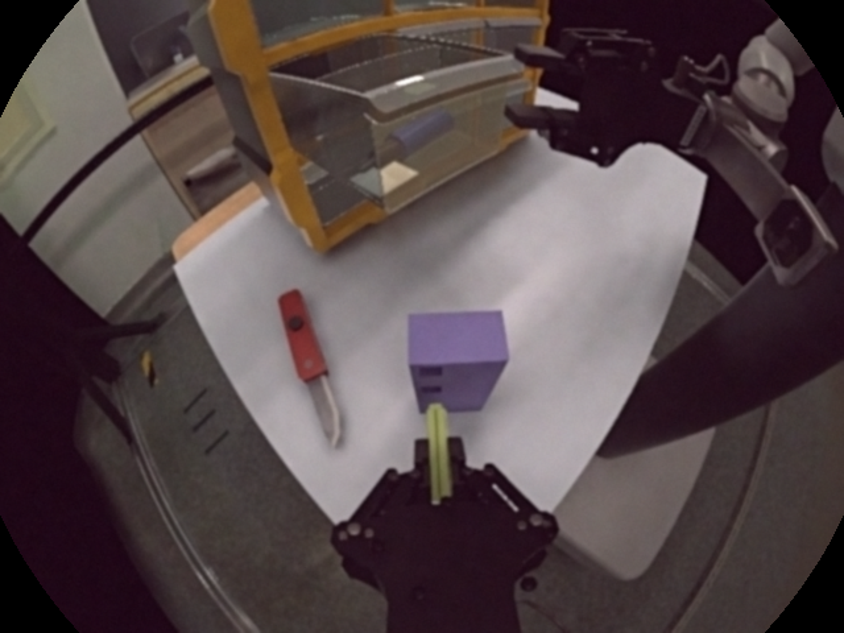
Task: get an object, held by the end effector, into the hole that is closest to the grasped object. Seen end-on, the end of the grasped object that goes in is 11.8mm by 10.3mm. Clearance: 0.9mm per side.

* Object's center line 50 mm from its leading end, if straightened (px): (439, 491)
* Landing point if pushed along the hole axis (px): (435, 389)
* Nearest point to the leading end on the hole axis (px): (431, 405)
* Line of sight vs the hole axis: 73°
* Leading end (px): (436, 405)
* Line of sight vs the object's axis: 77°
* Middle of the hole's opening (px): (431, 389)
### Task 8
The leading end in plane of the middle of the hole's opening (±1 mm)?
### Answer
No
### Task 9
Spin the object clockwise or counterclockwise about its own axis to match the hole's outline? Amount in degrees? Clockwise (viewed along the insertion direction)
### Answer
Can't tell exactly from this view: somewhere between 29° clockwise and 1° counterclockwise. I'd look again from closer, or from another side.
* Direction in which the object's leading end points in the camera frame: [-0.04, -0.88, 0.48]
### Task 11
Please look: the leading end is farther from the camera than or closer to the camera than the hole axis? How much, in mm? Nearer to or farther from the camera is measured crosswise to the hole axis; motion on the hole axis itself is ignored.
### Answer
Can't tell exactly from this view: somewhere between 7.0 mm closer and 4.0 mm farther. I'd look again from closer, or from another side.
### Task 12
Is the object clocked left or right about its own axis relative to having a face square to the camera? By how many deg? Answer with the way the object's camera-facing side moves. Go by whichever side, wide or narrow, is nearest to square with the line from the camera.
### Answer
Hard to tell from this view: probably between 15° left and 16° right. I'd look again from closer, or from another side.
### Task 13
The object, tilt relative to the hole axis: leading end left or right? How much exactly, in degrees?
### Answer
Left, 1°
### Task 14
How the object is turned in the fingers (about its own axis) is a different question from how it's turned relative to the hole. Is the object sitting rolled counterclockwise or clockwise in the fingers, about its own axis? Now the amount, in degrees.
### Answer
Hard to tell from this view: somewhere between 4° clockwise and 26° counterclockwise. I'd look again from closer, or from another side.
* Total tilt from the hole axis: 2°
